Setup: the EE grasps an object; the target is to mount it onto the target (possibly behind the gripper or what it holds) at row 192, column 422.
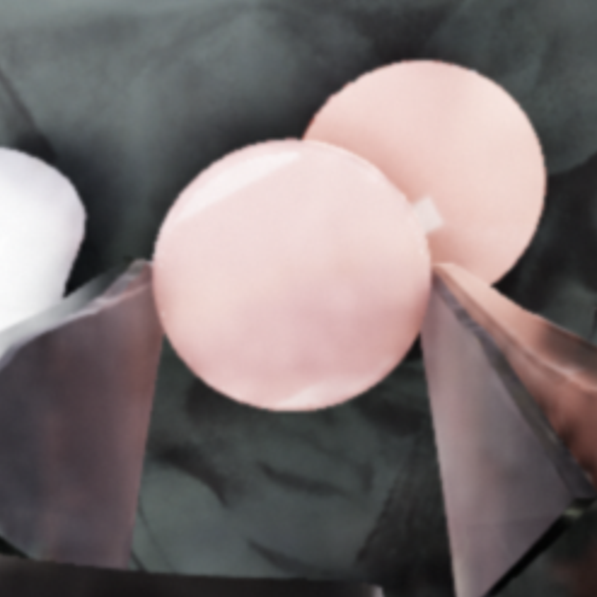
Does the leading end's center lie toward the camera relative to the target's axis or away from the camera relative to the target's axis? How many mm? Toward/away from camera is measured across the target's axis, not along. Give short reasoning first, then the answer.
Leading end at (291, 274), target at (422, 192)
Gap along the axis ≈ 7.9 mm
Pushed straight on, it lands at (291, 261)
Its miss has a component of 31.5 px away from the camera
Scale that way ≈ 4.35 px/mm
Offset = 31.5 / 4.35 = 7.2 mm
Answer: Away, 7.2 mm
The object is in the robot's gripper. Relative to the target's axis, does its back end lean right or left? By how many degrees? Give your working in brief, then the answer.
Leading end at (291, 274)
10 mm back along its center line: (291, 288)
If it were straight, that would be at (291, 293)
The difference has a component of 1.9 px right
At about 5.06 px/mm, that's 1.9 / 5.06 = 0.4 mm
Its back end leans asin(0.4 / 10) = 2° that way, so its leading end points left
Answer: Right, 2°
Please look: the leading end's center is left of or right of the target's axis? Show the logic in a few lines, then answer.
Leading end at (291, 274), target at (422, 192)
Gap along the axis ≈ 7.9 mm
Pushed straight on, it lands at (291, 261)
Its miss has a component of 144.7 px left
Scale that way ≈ 4.59 px/mm
Offset = 144.7 / 4.59 = 31.5 mm
Answer: Left
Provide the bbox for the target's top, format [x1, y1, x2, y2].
[290, 60, 545, 312]
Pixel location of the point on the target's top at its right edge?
(544, 158)
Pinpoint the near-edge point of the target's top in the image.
(389, 64)
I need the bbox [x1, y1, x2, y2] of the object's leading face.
[158, 140, 424, 395]
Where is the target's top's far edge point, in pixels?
(449, 307)
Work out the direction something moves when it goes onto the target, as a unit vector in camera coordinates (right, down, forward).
[-0.03, -0.31, 0.95]
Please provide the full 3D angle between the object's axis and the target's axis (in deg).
6°
